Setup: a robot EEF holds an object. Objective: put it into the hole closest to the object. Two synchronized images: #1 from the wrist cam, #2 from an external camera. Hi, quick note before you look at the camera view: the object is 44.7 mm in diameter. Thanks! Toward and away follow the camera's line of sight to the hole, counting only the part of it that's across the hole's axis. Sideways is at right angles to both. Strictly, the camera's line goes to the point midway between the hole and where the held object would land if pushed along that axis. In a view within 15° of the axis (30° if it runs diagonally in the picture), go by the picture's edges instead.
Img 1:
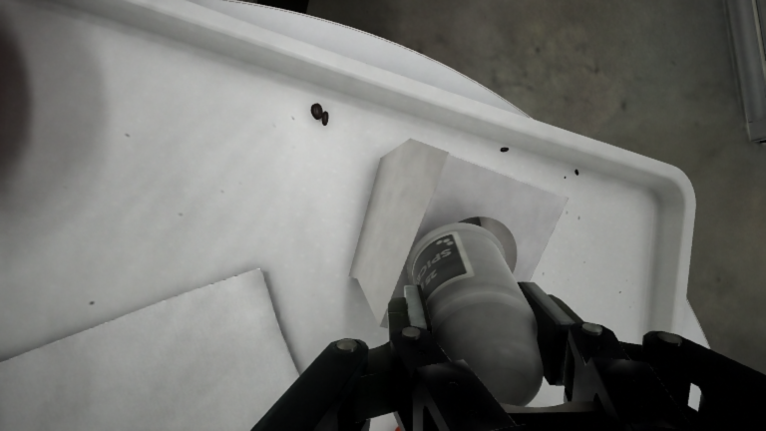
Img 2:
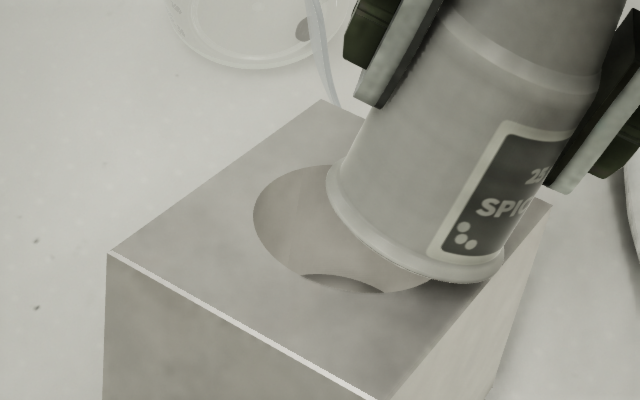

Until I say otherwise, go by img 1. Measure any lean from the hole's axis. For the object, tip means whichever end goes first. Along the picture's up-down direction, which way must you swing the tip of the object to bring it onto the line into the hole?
Downward
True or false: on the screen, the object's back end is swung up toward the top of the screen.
False
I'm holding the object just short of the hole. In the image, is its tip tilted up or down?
Up
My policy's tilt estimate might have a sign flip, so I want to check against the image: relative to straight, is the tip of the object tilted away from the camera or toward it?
The tip is tilted away from the camera.
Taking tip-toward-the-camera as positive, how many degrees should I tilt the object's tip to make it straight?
6 degrees
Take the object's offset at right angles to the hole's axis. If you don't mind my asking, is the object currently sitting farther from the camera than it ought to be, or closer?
closer
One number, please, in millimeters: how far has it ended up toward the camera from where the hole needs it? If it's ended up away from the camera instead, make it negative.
+12.3 mm
